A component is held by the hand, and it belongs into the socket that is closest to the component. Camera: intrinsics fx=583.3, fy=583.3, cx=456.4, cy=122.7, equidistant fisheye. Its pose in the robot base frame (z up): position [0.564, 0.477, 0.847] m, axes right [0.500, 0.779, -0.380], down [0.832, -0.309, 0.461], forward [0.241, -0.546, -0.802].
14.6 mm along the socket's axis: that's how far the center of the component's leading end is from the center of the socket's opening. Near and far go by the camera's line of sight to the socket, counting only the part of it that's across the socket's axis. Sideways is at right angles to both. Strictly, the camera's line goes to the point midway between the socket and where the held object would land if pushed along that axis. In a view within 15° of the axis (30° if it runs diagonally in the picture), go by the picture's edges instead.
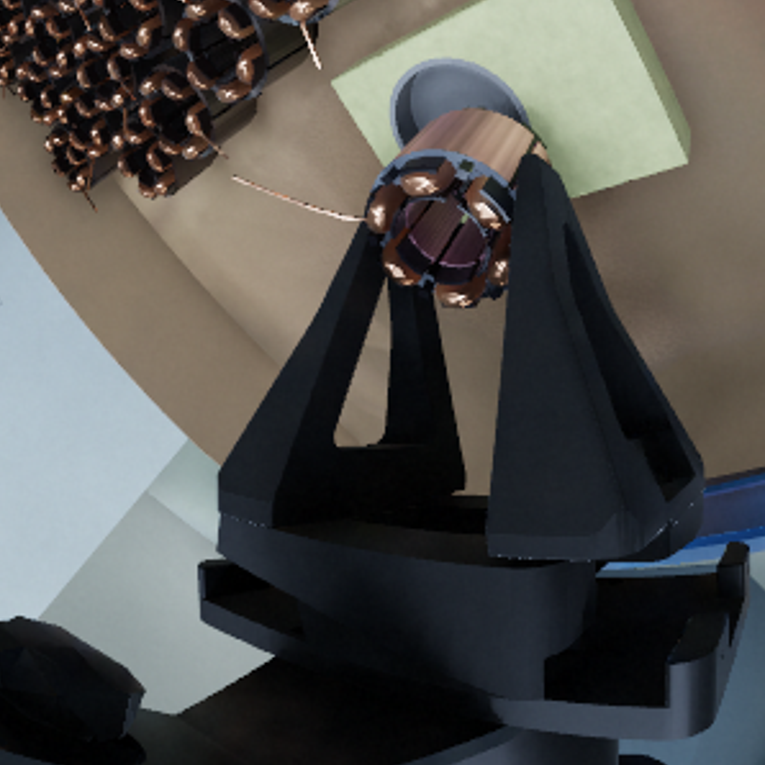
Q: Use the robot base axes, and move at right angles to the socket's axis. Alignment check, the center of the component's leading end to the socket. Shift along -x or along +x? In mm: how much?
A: -x, 8.3 mm

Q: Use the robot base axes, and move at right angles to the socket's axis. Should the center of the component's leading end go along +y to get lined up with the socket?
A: No

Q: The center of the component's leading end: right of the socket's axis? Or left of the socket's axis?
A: Right

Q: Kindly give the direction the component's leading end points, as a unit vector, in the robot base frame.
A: [0.06, -0.10, -0.99]

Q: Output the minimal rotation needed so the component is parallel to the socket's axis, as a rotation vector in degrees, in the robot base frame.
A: [6, 4, 0]

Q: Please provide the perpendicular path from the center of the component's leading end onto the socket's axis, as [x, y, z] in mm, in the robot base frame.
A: [-8.3, -11.0, 0.0]

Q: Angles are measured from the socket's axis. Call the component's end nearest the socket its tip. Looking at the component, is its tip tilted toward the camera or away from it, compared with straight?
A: away

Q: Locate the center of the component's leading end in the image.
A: (486, 171)

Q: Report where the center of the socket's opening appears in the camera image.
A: (457, 129)

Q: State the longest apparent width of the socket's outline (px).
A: 140 px

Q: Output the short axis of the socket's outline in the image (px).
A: 112 px

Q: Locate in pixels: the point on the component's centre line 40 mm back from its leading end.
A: (426, 261)

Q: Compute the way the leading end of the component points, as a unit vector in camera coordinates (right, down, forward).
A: [0.33, -0.37, 0.87]

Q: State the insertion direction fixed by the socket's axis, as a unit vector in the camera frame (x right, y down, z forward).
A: [0.38, -0.46, 0.80]

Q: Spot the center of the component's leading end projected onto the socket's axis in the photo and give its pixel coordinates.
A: (436, 156)

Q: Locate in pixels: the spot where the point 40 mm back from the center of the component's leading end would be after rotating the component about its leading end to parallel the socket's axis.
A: (417, 275)

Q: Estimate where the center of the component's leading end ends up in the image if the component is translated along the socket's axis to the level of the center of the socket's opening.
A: (504, 142)
